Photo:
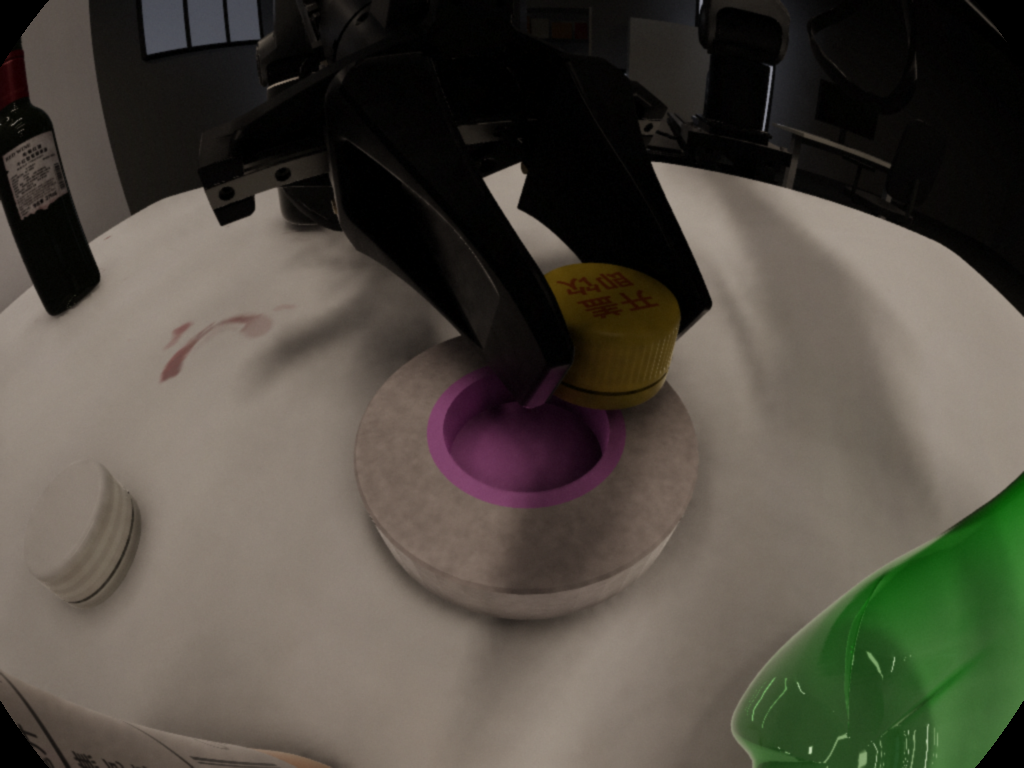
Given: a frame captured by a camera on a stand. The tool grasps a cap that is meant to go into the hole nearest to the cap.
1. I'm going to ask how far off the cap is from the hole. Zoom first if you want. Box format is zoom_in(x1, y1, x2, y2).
zoom_in(330, 220, 750, 640)
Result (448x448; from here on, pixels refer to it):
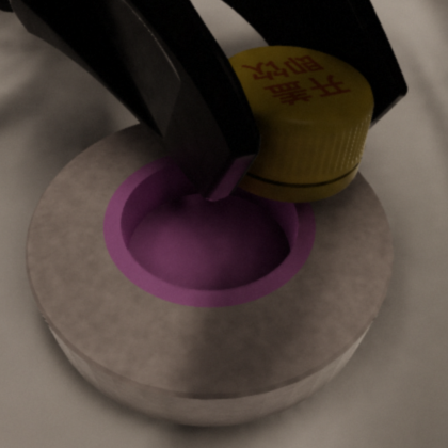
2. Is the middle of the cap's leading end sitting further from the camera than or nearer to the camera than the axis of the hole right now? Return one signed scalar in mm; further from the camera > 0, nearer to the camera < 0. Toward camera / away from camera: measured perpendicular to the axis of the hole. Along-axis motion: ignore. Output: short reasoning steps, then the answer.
Lower end at (285, 149), hole at (209, 215)
Gap along the axis ≈ 3.7 mm
Pushed straight in, it lands at (283, 162)
Its miss has a component of 58.9 px further from the camera
Scale that way ≈ 3.49 px/mm
Offset = 58.9 / 3.49 = 16.9 mm
=> 16.9
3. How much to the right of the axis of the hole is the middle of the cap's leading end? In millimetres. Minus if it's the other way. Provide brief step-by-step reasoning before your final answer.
Lower end at (285, 149), hole at (209, 215)
Gap along the axis ≈ 3.7 mm
Pushed straight in, it lands at (283, 162)
Its miss has a component of 69.2 px to the right
Scale that way ≈ 5.1 px/mm
Offset = 69.2 / 5.1 = 13.6 mm
=> 13.6
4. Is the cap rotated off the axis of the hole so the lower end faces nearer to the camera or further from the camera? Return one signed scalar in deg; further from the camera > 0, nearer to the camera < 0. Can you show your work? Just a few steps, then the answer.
Lower end at (285, 149)
10 mm back along its center line: (292, 108)
If it were straight, that would be at (291, 108)
The difference has a component of 0.2 px nearer to the camera
At about 2.83 px/mm, that's 0.2 / 2.83 = 0.1 mm
Its upper end leans asin(0.1 / 10) = 1° that way, so its lower end points further from the camera
=> 1
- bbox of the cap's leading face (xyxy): [210, 107, 358, 203]
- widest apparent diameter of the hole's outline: 178 px
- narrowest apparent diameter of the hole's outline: 131 px
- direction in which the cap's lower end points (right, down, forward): [0.00, 0.74, 0.67]
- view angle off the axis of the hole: 43°
